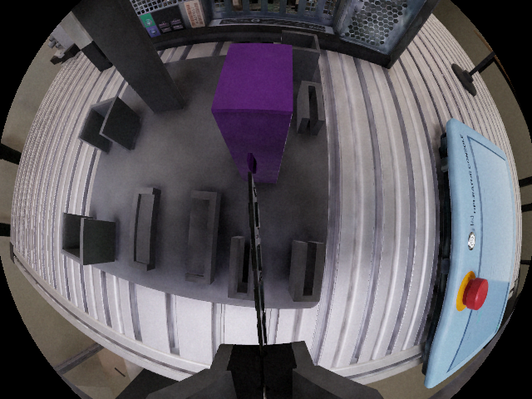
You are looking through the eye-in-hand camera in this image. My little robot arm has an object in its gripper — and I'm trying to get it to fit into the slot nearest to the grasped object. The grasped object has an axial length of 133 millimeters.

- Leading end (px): (252, 183)
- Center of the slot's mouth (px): (252, 164)
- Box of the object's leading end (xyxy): [247, 171, 256, 191]
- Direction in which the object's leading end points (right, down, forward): [-0.07, -0.98, 0.17]
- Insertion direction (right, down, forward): [0.07, -0.99, 0.15]
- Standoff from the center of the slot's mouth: 13.9 mm
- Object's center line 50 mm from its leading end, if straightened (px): (244, 312)
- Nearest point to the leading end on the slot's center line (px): (249, 192)
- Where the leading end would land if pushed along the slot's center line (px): (255, 149)
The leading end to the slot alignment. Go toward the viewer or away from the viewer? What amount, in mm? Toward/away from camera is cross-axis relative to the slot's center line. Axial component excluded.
Away, 18.9 mm
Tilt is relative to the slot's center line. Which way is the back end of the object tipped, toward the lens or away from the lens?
Toward the lens
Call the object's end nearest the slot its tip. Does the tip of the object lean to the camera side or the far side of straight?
It leans to the far side, by 1.6°.
